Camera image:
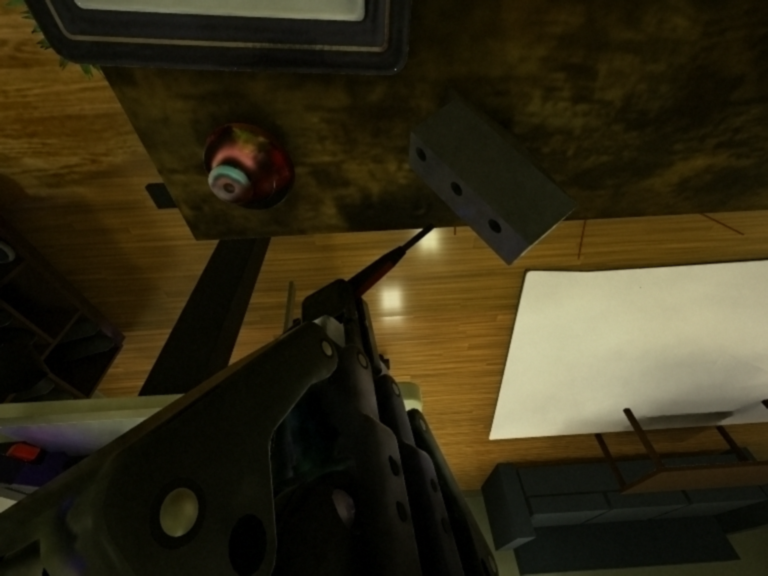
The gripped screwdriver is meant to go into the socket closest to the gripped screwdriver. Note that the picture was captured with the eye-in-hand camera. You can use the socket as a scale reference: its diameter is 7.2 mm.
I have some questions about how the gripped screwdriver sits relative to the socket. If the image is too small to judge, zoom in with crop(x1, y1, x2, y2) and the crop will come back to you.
crop(380, 130, 510, 260)
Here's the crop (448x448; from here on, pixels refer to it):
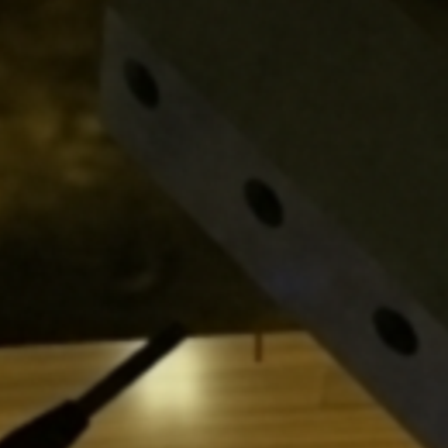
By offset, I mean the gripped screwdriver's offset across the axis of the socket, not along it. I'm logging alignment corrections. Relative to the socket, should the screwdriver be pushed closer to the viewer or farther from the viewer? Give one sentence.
It should be pushed farther from the viewer.
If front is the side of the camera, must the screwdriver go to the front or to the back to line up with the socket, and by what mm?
To the back, 3 mm.
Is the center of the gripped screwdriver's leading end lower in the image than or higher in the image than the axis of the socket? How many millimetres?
6 mm lower
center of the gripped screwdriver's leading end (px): (181,328)
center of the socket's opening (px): (263,203)
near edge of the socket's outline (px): (275,193)
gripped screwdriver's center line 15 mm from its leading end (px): (88,405)
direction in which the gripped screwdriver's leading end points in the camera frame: [0.77, -0.64, 0.03]
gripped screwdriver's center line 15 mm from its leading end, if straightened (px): (88,400)
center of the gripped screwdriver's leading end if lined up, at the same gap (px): (144,295)
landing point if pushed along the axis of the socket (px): (301,234)
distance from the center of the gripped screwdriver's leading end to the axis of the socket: 7 mm
